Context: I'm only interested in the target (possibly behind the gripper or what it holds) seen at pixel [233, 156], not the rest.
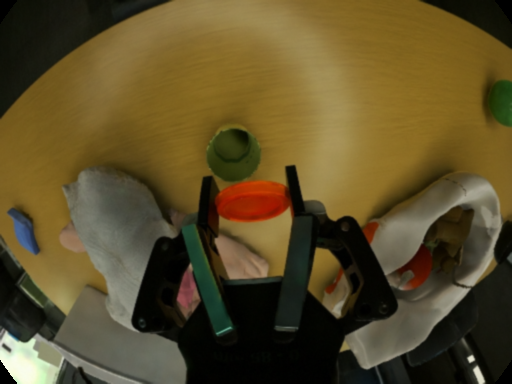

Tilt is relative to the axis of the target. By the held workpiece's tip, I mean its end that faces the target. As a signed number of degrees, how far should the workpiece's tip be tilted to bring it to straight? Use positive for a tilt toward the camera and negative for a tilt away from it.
-34.6°
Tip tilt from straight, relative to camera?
34.6° toward the camera.
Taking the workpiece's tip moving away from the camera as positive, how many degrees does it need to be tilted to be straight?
34.6°
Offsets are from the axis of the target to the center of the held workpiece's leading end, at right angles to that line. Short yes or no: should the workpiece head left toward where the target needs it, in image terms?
Yes
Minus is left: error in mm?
15 mm
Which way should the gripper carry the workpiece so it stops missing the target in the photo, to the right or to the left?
It should carry it to the left.
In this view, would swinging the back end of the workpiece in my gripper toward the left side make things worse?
No
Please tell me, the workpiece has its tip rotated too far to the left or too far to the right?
Too far to the left.
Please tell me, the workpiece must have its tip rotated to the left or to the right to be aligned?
To the right.
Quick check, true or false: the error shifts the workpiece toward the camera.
False
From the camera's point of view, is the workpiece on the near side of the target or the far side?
The far side.
